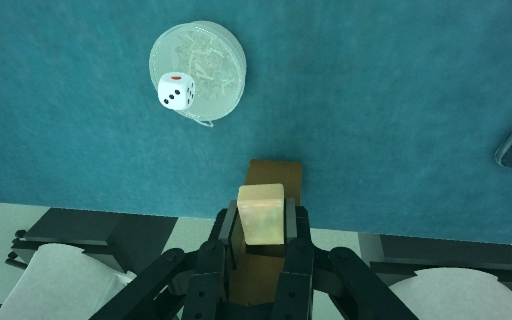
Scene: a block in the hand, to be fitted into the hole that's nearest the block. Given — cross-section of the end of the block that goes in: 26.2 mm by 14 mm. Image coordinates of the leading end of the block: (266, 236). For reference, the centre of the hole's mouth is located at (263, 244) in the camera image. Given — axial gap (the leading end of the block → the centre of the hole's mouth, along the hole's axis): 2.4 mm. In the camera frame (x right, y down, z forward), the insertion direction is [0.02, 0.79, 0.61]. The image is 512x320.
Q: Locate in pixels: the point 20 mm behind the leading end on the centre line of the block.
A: (263, 217)
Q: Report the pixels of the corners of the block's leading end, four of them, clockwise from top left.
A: (248, 228), (285, 227), (285, 245), (246, 245)
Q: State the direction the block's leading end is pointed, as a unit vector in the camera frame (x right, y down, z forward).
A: [0.12, 0.76, 0.63]
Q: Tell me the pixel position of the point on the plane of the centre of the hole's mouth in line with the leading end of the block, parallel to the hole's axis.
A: (266, 238)
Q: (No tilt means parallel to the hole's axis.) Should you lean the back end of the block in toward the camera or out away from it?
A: away
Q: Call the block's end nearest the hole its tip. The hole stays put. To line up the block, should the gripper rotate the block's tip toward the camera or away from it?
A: Rotate the tip 2° toward the camera.
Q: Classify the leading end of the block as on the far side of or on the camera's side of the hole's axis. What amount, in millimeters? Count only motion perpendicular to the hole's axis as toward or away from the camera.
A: 4.6 mm to the far side
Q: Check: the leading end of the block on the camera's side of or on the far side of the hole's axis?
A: Far side
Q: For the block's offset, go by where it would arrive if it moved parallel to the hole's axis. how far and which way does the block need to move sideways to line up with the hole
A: 1.6 mm left
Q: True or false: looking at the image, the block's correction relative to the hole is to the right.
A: False
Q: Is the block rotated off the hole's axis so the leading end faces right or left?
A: Right
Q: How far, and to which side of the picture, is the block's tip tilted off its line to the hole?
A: 5° to the right
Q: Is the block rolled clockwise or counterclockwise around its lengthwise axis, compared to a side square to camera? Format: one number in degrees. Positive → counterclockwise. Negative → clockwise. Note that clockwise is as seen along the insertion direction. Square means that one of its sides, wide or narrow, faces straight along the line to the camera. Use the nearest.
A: -10
